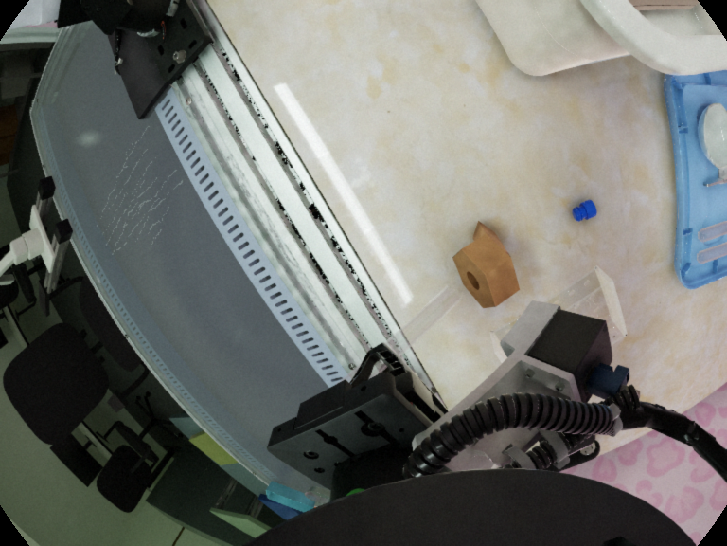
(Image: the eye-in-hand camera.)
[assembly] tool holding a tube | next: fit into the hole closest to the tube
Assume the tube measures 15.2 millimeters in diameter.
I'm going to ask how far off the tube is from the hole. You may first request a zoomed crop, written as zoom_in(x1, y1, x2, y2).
zoom_in(380, 220, 510, 350)
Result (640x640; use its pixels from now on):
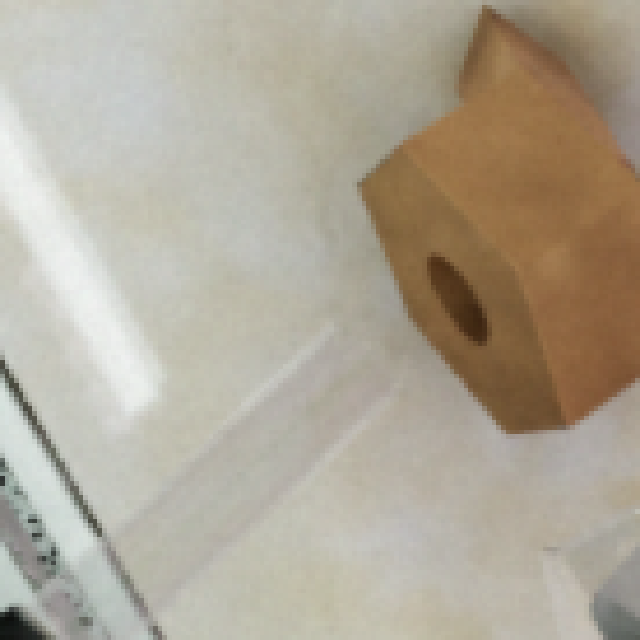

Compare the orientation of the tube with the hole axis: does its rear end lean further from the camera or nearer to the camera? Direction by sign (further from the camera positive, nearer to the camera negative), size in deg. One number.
-1

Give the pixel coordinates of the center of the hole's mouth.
(458, 299)

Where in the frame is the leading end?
(363, 360)

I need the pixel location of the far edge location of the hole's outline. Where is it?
(444, 308)

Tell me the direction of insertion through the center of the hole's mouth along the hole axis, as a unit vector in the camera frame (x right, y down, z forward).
[0.86, -0.50, 0.03]

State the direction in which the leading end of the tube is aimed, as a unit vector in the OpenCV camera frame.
[0.75, -0.65, 0.08]

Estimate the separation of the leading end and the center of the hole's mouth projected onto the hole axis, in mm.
19.1

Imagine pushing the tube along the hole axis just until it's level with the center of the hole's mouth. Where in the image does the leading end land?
(463, 295)
